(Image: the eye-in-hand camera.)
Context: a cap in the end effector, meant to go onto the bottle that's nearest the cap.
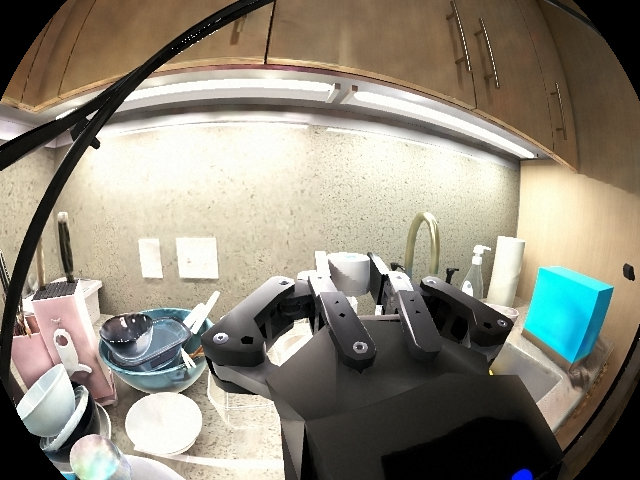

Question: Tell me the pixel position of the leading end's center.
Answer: (346,289)
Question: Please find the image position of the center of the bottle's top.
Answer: (338,300)
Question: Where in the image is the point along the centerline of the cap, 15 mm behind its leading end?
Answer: (347,268)
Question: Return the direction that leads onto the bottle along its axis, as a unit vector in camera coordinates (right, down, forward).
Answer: [-0.04, 0.99, 0.17]
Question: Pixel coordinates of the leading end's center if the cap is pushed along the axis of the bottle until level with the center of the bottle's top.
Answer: (345,300)
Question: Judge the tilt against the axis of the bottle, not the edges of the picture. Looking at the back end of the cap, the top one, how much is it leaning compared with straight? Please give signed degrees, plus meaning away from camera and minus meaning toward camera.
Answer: +2°
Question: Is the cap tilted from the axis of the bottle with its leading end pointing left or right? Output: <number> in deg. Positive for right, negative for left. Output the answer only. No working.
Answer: 1
